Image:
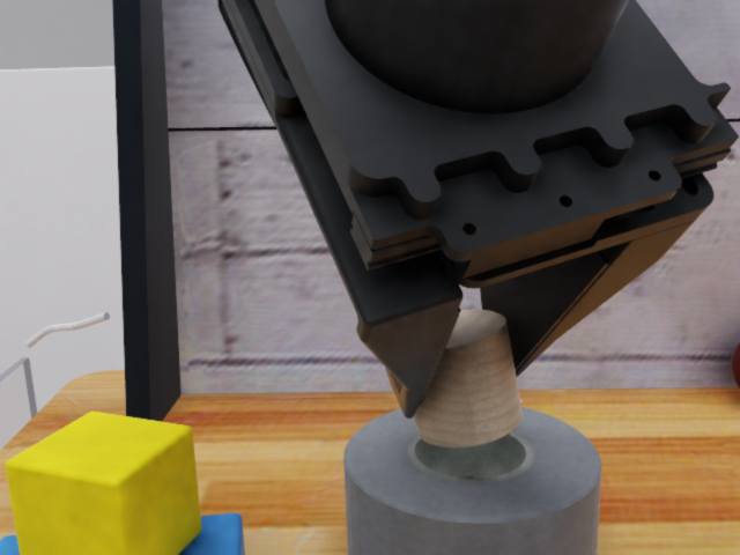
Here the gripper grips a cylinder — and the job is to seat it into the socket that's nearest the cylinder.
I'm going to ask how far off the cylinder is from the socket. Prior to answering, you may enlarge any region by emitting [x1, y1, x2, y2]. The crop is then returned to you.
[350, 270, 590, 510]
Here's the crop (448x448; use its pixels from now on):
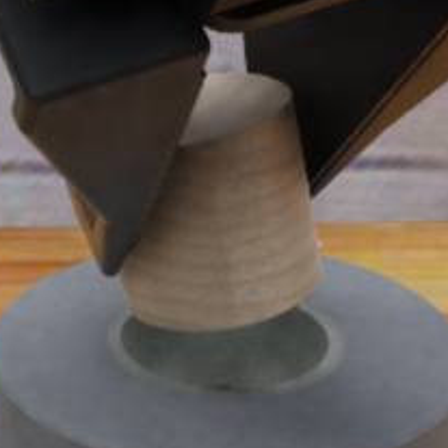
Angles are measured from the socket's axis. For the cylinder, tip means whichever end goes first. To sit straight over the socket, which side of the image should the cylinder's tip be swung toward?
Left
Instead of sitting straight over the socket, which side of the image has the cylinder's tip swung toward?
Right
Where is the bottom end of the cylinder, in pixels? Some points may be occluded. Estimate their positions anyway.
(222, 283)
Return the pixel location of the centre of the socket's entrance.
(223, 336)
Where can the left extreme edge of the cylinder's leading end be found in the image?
(125, 296)
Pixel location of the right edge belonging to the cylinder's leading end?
(322, 269)
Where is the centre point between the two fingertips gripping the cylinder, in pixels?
(183, 209)
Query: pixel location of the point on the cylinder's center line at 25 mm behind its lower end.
(193, 132)
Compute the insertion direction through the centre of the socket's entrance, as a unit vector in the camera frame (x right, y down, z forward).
[0.03, 0.97, 0.25]
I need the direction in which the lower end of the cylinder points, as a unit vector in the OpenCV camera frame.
[0.21, 0.95, 0.24]
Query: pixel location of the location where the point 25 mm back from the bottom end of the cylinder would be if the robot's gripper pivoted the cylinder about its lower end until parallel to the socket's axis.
(223, 129)
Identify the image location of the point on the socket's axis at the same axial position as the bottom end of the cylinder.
(223, 282)
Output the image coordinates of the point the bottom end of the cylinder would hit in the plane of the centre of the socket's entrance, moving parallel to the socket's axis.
(222, 337)
